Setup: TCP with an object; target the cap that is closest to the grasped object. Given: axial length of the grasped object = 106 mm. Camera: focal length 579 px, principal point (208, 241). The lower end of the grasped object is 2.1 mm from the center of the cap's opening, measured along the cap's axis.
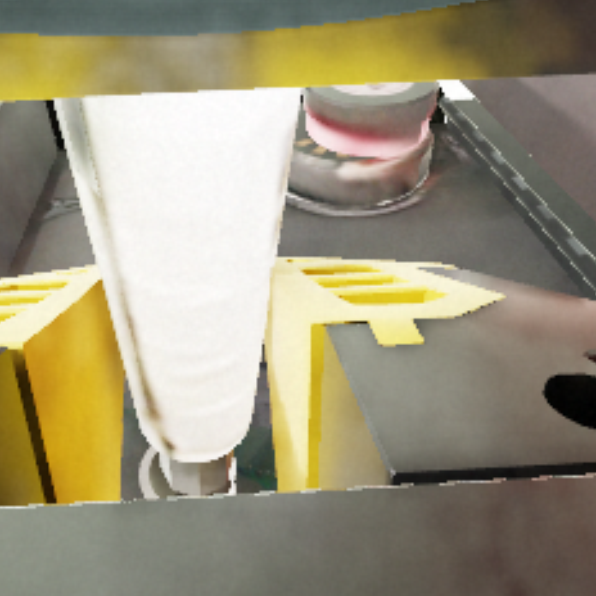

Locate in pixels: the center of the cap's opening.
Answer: (187, 469)
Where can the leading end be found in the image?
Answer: (197, 462)
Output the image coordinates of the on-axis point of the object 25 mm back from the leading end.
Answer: (194, 404)
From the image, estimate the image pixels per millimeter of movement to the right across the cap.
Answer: 4.1
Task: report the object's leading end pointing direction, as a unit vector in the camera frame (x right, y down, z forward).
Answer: [0.01, 0.75, 0.66]
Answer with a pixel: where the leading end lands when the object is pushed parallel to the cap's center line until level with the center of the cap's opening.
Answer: (197, 467)
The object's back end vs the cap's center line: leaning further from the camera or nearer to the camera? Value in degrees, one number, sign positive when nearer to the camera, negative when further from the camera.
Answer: 6
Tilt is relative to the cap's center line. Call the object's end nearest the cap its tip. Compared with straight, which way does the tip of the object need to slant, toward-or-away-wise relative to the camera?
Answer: Toward the camera
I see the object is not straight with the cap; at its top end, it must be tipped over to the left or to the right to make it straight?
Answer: It must be tipped to the left.
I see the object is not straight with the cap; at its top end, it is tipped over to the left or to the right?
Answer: It is tipped to the right.
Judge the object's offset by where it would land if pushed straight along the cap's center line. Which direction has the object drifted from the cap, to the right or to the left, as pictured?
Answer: It has drifted to the right.
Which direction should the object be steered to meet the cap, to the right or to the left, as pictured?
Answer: It should be steered to the left.
